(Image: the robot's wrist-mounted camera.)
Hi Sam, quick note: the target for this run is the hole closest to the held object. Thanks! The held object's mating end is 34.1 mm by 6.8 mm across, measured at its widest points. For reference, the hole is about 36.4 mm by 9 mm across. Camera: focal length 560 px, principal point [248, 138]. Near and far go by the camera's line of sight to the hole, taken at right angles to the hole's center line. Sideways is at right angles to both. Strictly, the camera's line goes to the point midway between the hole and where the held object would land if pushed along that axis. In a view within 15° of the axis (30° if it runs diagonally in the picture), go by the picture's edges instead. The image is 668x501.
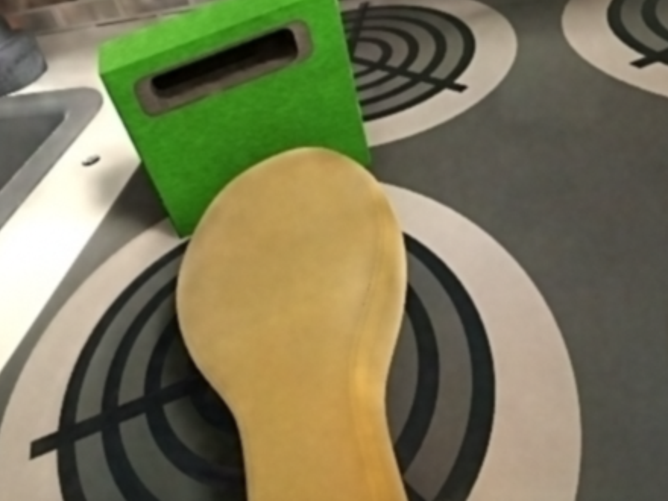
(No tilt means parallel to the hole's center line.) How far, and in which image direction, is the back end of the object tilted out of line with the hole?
10° to the left

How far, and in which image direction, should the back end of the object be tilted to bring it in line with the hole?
10° to the right

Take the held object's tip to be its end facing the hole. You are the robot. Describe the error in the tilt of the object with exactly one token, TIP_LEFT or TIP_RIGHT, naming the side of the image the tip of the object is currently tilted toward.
TIP_RIGHT

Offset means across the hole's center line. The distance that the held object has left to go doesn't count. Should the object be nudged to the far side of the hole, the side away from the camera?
No

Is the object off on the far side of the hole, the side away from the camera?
Yes

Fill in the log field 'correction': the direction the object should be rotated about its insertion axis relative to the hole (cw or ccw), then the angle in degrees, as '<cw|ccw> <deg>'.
cw 13

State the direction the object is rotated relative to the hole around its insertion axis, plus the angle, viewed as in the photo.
counterclockwise, 13°
